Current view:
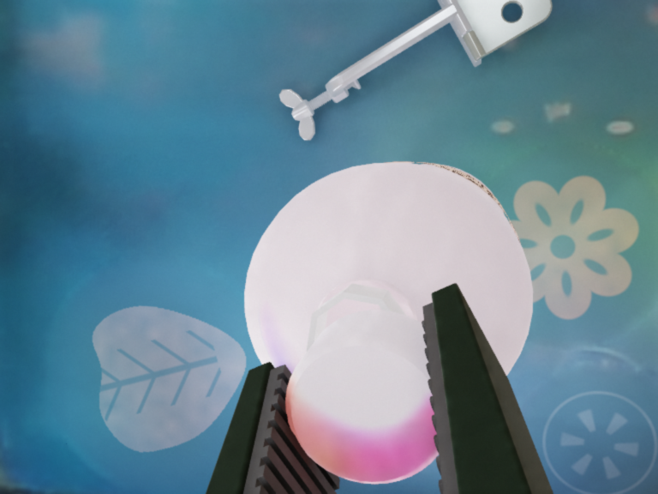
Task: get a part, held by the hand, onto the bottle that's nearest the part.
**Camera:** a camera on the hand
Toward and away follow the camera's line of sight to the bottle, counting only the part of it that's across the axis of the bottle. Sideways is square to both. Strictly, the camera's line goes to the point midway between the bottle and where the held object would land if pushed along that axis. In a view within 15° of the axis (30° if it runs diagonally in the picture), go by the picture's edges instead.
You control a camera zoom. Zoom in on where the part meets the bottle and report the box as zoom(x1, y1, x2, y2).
zoom(280, 224, 550, 494)
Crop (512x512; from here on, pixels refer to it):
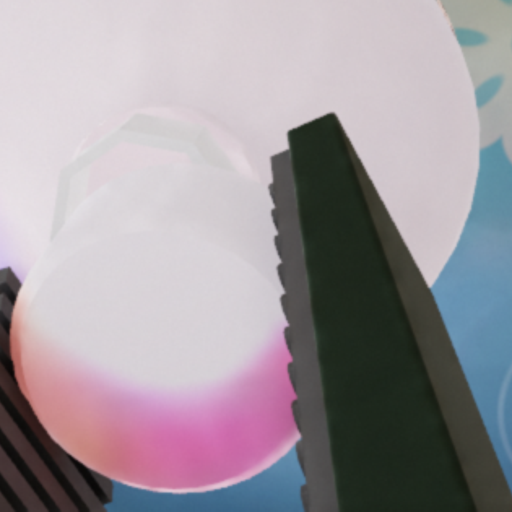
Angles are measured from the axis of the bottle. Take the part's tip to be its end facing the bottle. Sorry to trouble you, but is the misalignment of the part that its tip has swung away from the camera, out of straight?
No
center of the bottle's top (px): x=142, y=223
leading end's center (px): x=187, y=294
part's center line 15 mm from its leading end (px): x=162, y=356
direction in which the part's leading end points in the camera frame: [0.21, -0.18, 0.96]
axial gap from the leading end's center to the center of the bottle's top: 24.9 mm
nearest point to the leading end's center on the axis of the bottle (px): x=101, y=282
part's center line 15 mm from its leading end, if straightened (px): x=165, y=344
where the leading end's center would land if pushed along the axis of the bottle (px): x=215, y=232
